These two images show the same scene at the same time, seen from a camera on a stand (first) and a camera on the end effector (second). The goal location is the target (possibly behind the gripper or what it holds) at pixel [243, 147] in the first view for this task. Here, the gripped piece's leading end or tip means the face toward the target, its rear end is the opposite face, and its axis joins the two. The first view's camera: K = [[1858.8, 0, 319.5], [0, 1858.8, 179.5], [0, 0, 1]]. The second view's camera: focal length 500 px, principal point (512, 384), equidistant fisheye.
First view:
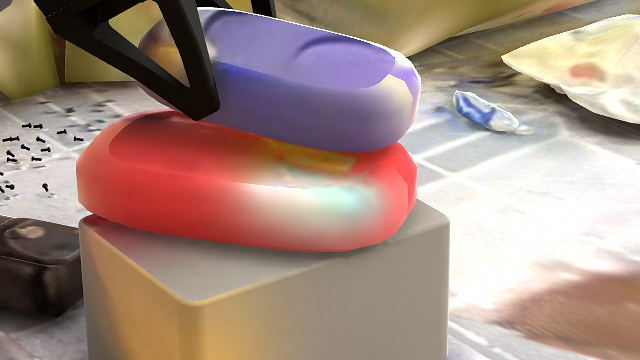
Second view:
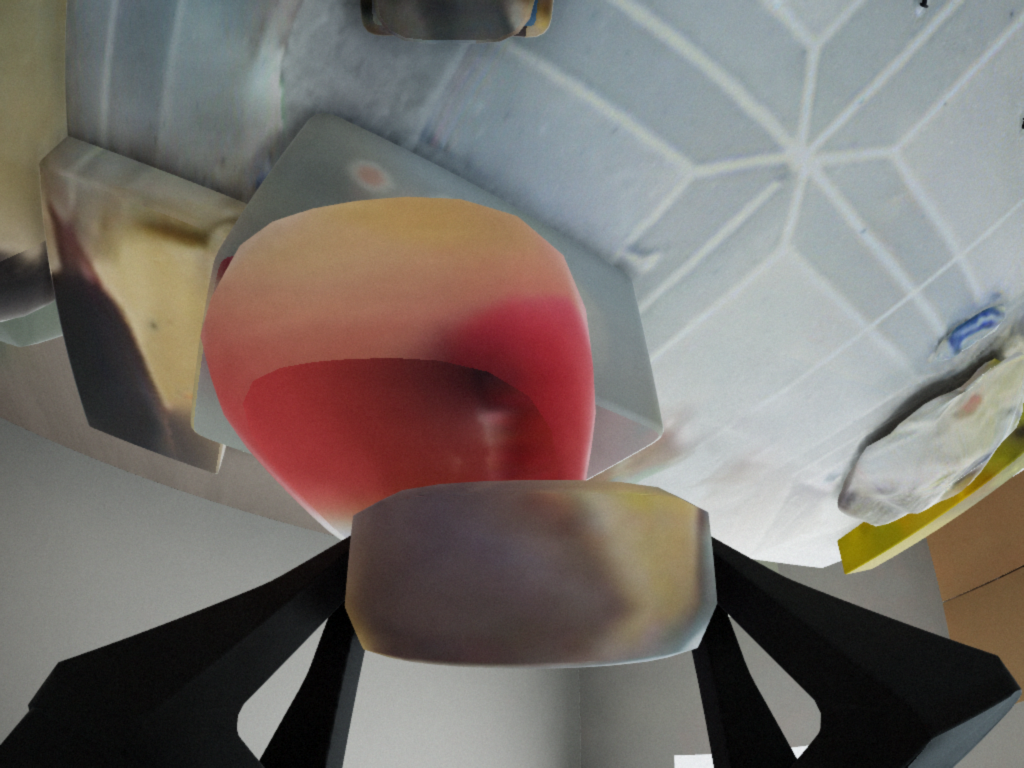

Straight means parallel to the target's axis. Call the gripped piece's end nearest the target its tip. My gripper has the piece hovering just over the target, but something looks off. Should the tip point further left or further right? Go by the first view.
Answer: Further right.

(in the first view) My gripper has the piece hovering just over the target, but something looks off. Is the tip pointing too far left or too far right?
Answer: Too far left.

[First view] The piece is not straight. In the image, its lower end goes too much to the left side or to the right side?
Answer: left

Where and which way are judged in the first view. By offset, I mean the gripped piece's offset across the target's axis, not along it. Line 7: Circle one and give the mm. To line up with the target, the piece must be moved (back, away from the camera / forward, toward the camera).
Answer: Forward, toward the camera, 24.0 mm

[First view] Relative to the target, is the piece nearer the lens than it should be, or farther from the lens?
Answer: Farther

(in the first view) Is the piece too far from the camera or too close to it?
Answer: Too far from the camera, by 24.0 mm.

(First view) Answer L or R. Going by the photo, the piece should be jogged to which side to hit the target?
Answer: L

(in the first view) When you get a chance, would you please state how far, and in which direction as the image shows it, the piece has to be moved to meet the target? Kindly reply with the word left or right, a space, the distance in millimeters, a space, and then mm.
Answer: left 14.2 mm

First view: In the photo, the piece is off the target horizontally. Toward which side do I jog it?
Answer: The left side

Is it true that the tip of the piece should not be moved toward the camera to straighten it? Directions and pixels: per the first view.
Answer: No

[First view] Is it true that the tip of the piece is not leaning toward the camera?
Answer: Yes

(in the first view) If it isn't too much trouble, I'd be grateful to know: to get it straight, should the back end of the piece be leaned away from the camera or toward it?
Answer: Away
